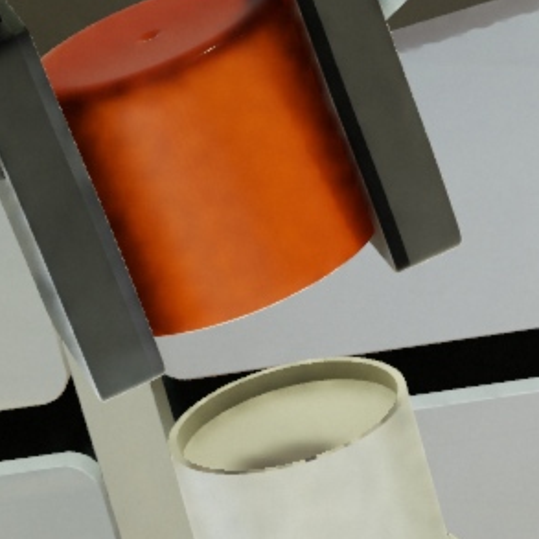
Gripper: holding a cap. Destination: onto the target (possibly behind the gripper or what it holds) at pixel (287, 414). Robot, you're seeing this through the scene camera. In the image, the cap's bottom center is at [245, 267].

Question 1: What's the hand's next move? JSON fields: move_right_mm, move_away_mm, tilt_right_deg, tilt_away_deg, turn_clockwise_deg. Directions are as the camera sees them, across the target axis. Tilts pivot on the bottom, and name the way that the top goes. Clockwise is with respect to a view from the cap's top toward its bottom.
{"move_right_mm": 0.0, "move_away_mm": 3.0, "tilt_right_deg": 7, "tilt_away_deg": -4, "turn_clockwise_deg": 0}
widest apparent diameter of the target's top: 244 px
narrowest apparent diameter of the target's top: 99 px
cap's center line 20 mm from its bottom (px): [166, 78]
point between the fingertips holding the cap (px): [253, 290]
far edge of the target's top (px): [273, 366]
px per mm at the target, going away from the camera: 4.3
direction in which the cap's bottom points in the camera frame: [0.34, 0.88, 0.32]
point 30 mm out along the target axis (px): [208, 131]
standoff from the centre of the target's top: 17 mm
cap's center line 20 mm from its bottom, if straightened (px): [191, 74]
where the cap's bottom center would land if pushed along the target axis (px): [290, 426]
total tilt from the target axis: 8 degrees
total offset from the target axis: 3 mm
